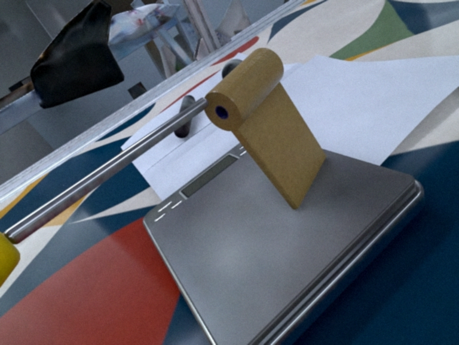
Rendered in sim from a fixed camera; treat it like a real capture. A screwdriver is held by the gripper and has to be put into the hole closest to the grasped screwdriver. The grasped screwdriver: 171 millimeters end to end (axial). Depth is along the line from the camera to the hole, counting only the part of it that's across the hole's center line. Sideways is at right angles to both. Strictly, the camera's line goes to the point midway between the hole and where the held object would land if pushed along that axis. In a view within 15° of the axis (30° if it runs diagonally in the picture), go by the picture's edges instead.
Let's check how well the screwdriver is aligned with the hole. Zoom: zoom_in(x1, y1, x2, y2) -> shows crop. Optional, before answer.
zoom_in(140, 60, 240, 160)
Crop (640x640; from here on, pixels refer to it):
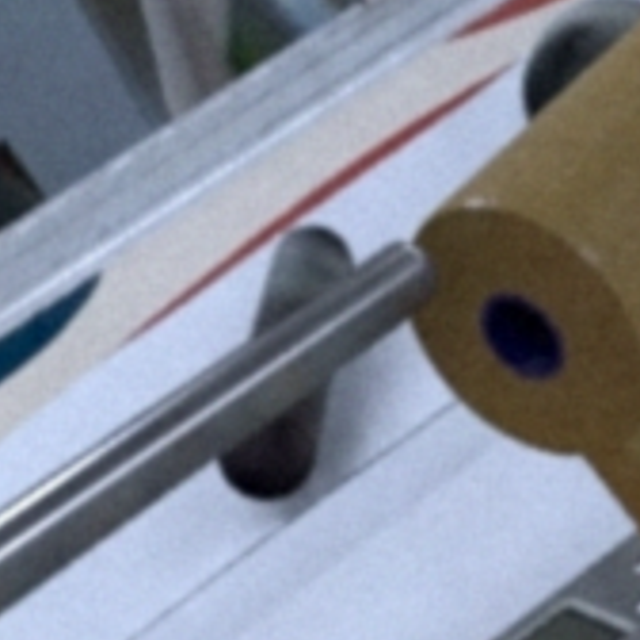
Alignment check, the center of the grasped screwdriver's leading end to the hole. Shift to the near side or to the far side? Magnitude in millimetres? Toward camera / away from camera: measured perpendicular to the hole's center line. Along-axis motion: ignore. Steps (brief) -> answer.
Leading end at [417, 268], hole at [521, 337]
Gap along the axis ≈ 2.1 mm
Pushed straight in, it lands at [437, 250]
Its miss has a component of 2.8 px to the far side
Scale that way ≈ 10.6 px/mm
Offset = 2.8 / 10.6 = 0.3 mm
Final answer: 0.3 mm to the near side
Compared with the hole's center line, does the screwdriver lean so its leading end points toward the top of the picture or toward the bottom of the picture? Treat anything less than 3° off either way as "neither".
down
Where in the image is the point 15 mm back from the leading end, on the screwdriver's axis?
[248, 387]
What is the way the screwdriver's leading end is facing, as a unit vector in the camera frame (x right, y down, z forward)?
[0.59, -0.58, 0.57]
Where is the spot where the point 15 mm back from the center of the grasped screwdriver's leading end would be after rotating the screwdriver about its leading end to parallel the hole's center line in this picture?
[266, 410]
